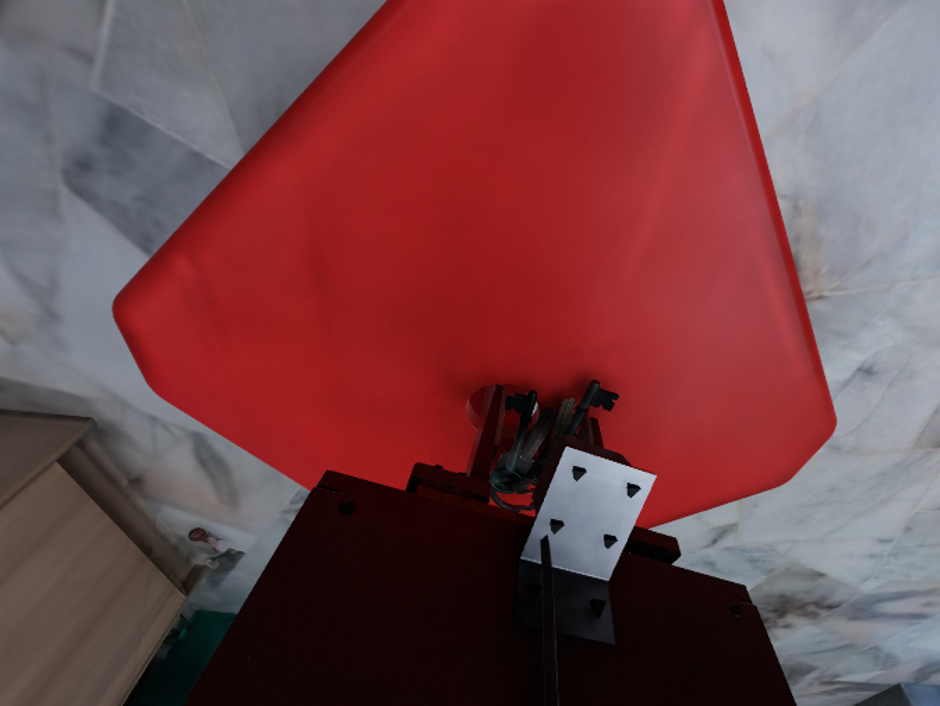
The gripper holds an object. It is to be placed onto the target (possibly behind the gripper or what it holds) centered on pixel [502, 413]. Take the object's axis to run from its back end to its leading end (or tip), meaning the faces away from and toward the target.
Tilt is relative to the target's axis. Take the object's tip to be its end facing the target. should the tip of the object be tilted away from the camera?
no
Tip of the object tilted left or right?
Right
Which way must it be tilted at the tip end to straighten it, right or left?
left
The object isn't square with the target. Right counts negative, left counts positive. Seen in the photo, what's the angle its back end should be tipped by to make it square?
-2°
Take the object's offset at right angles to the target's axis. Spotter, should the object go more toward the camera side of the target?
Yes
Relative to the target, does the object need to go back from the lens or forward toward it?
Forward toward the lens, 14 mm.
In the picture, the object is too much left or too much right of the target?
Too much right
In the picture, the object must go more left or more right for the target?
More left
